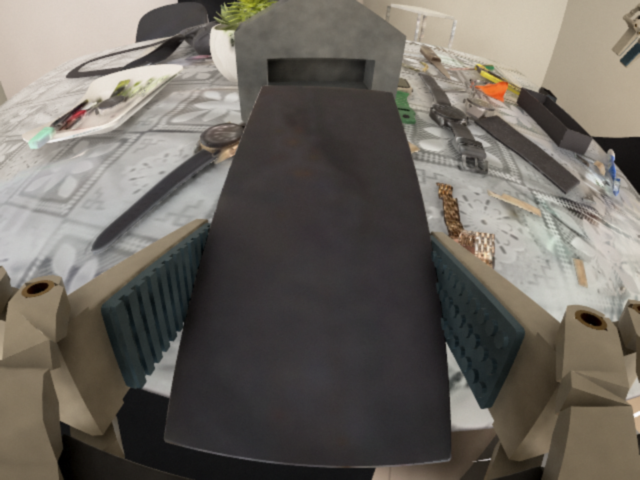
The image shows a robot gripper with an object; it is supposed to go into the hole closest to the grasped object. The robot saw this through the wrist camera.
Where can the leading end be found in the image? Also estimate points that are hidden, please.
(326, 104)

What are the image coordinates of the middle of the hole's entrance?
(321, 75)

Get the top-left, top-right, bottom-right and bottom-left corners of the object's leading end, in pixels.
(261, 85), (392, 91), (385, 126), (265, 120)

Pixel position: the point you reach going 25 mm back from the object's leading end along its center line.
(324, 131)

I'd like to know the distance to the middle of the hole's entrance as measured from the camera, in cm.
20.2 cm

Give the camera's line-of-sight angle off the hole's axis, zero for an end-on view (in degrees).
20

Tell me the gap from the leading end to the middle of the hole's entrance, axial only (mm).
41

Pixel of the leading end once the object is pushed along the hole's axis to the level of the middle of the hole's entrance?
(317, 79)

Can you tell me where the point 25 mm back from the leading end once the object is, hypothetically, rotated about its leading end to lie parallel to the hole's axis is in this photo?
(334, 126)

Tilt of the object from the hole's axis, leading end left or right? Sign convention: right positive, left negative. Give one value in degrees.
12

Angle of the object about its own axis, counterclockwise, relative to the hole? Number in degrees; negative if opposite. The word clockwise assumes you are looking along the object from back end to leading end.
1

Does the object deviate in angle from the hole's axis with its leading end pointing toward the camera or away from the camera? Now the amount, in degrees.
2° toward

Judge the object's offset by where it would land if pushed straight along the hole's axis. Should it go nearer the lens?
Yes

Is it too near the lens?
No
